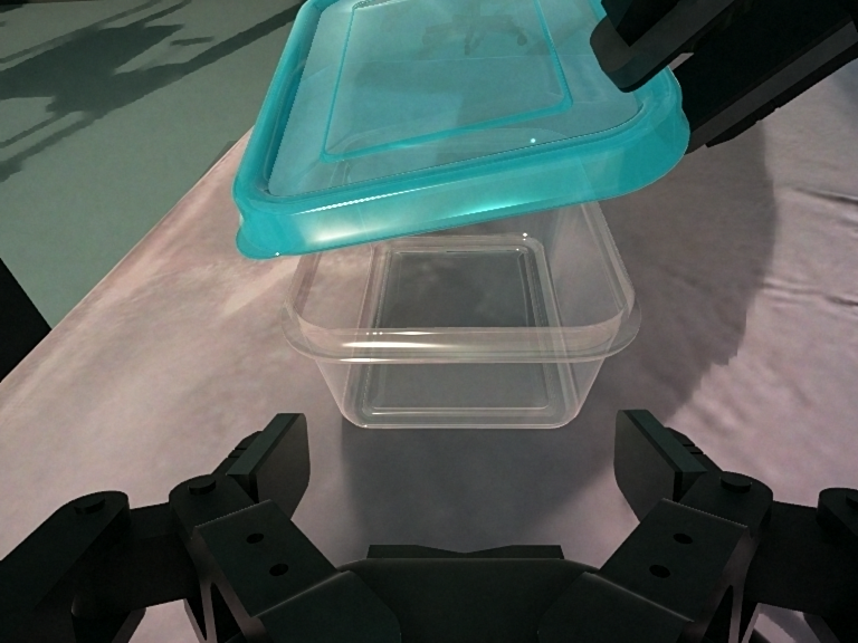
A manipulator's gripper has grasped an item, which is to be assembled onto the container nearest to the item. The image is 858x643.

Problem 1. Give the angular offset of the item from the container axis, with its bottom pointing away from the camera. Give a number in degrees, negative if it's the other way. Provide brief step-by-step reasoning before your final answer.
If it were straight, the item would be seen about 74° from end-on
It's seen about 65° from end-on
Its top leans 74 - 65 = 9° closer to the camera, so its bottom points farther from the camera
=> 9

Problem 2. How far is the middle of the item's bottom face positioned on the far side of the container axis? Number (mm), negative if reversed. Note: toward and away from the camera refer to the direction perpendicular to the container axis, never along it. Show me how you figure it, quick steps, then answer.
Bottom at [443, 70], container at [456, 203]
Gap along the axis ≈ 43.1 mm
Pushed straight on, it lands at [446, 197]
Its miss has a component of 6.4 px farther from the camera
Scale that way ≈ 1.38 px/mm
Offset = 6.4 / 1.38 = 4.6 mm
=> 4.6

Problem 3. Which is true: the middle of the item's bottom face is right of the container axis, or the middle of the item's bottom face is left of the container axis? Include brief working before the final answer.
Bottom at [443, 70], container at [456, 203]
Gap along the axis ≈ 43.1 mm
Pushed straight on, it lands at [446, 197]
Its miss has a component of 9.7 px left
Scale that way ≈ 2.8 px/mm
Offset = 9.7 / 2.8 = 3.5 mm
=> left

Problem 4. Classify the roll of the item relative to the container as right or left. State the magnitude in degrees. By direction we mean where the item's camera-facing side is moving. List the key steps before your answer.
Across its bottom, its midline runs from [278, 110] to [630, 25]
Matched to the container, that would run from [278, 108] to [631, 26]
So it's rolled about 1° right
=> 1 deg right

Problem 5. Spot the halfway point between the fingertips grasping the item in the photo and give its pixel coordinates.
[661, 74]

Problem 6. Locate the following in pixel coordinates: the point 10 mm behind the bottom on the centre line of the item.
[435, 37]

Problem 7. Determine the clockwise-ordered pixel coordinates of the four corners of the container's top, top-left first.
[346, 133], [568, 126], [654, 331], [267, 334]

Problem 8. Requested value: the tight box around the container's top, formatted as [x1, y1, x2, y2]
[267, 126, 654, 334]

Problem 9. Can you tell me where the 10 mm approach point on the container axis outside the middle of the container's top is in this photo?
[456, 177]

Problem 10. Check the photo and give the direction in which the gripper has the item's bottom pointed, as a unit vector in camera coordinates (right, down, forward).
[0.23, 0.61, 0.76]

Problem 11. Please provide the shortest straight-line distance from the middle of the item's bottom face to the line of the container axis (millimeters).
5.8
